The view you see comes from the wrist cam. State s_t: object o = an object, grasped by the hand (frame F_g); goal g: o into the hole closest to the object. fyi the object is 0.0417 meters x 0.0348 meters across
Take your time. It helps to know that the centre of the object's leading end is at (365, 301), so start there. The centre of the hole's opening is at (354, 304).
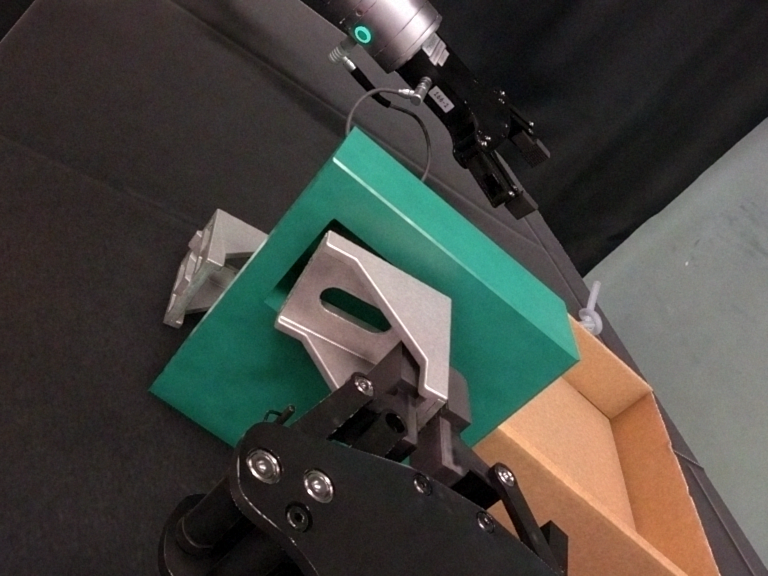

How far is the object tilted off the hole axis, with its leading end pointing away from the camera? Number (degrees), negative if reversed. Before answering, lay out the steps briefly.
Leading end at (365, 301)
30 mm back along its center line: (348, 373)
If it were straight, that would be at (348, 358)
The difference has a component of 15.1 px away from the camera
At about 3.29 px/mm, that's 15.1 / 3.29 = 4.6 mm
Its tail end leans asin(4.6 / 30) = 9° that way, so its leading end points toward the camera
So: -9
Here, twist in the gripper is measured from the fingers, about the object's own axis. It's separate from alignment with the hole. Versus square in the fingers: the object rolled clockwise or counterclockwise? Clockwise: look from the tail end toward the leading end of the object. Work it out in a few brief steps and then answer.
Across its leading end, its midline runs from (310, 273) to (418, 329)
Square in the fingers, that would run from (315, 267) to (413, 334)
So it's rolled about 8° counterclockwise
So: Counterclockwise
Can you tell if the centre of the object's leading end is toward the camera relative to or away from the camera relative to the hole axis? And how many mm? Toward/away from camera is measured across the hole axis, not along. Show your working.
Leading end at (365, 301), hole at (354, 304)
Gap along the axis ≈ 3.2 mm
Pushed straight in, it lands at (367, 296)
Its miss has a component of 11.7 px toward the camera
Scale that way ≈ 2.94 px/mm
Offset = 11.7 / 2.94 = 4.0 mm
So: Toward, 4.0 mm
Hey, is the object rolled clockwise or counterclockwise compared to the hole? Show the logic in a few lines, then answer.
Across its leading end, its midline runs from (310, 273) to (418, 329)
Matched to the hole, that would run from (315, 267) to (413, 334)
So it's rolled about 8° counterclockwise
So: Counterclockwise
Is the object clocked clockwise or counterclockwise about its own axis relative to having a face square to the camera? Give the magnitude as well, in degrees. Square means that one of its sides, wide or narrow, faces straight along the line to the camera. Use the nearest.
Clockwise, 18 degrees
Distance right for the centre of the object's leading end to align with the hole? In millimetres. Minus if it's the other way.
-3.0
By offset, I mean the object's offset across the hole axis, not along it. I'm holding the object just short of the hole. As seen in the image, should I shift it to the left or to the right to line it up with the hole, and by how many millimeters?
To the left, 3.0 mm
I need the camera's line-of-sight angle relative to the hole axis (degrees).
30 degrees
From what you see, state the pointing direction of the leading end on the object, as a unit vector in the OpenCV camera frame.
[0.12, -0.59, 0.80]
